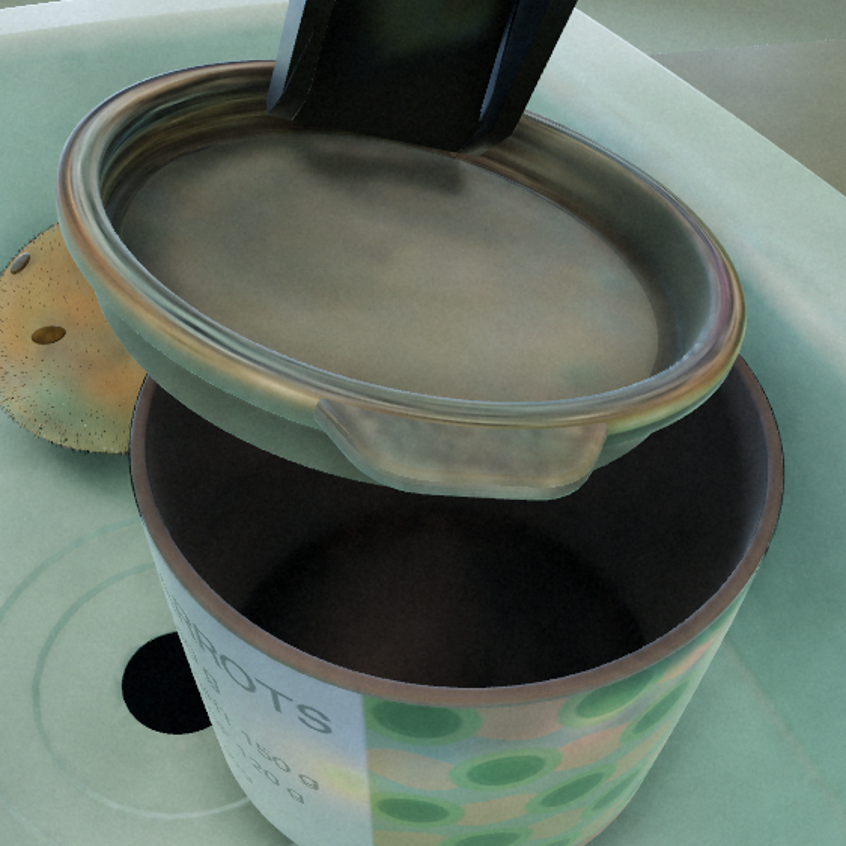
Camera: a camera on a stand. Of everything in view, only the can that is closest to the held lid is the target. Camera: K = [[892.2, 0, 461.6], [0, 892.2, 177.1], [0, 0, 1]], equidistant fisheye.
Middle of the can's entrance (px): [460, 406]
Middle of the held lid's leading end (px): [395, 272]
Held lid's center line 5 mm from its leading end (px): [406, 229]
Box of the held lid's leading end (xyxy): [90, 139, 678, 495]
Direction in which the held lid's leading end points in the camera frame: [-0.25, 0.88, 0.41]
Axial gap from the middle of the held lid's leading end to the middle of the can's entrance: 8.7 mm
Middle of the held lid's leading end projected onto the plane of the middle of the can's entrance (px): [394, 341]
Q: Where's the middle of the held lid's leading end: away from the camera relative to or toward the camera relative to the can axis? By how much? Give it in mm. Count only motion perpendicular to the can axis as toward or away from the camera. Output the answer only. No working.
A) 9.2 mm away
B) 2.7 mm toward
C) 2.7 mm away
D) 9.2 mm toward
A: A
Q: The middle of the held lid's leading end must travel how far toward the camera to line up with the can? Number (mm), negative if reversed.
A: 9.2
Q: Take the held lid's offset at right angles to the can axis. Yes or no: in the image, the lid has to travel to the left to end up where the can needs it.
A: No
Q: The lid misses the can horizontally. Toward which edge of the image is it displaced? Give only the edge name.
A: left
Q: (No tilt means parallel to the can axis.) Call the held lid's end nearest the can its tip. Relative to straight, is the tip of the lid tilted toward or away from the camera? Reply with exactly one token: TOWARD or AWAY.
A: TOWARD
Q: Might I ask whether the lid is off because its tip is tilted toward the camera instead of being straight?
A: Yes
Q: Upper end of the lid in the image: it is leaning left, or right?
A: right
